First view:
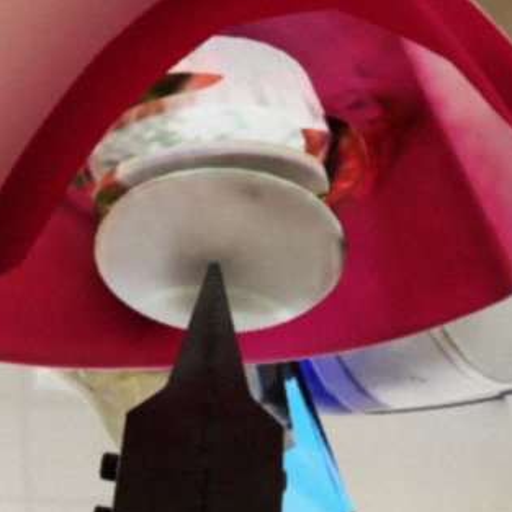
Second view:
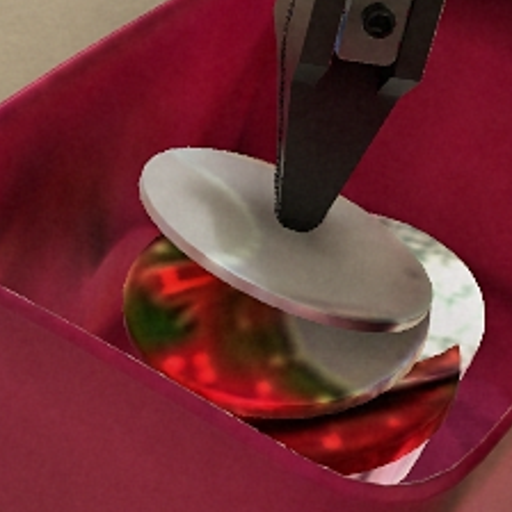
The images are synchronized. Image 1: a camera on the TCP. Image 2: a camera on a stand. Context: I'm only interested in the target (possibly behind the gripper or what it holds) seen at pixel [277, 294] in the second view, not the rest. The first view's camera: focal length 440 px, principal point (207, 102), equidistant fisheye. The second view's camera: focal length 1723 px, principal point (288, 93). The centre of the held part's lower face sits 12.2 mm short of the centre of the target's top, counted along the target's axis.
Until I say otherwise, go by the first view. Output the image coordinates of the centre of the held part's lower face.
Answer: (219, 262)

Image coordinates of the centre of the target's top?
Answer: (212, 211)

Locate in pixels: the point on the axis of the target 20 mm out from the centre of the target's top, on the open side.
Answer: (220, 299)

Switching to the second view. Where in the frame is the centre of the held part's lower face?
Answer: (284, 241)

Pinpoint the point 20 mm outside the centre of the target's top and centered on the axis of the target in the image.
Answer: (282, 203)

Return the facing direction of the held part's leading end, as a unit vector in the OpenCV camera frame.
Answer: [-0.41, 0.86, 0.31]

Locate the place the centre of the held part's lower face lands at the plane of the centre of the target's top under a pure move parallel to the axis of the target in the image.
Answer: (281, 296)

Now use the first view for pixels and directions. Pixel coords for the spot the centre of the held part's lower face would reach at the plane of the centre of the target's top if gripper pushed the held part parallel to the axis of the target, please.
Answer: (214, 210)

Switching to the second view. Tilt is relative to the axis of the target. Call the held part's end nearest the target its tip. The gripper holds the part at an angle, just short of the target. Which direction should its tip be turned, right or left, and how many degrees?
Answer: Right, 21 degrees

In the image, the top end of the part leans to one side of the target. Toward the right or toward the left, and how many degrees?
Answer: Toward the right, 21°

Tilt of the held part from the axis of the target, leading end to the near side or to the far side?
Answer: Near side

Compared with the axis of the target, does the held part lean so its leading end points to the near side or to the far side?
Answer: Near side

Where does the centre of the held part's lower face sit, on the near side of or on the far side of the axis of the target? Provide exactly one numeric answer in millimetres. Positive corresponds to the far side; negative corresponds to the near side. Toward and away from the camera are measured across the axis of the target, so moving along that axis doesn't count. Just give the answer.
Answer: -0.3

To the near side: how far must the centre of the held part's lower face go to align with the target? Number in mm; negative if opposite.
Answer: -0.3

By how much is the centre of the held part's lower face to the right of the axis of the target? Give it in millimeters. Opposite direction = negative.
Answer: 0.8

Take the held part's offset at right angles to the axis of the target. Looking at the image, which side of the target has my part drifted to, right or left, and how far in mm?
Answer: Right, 0.8 mm
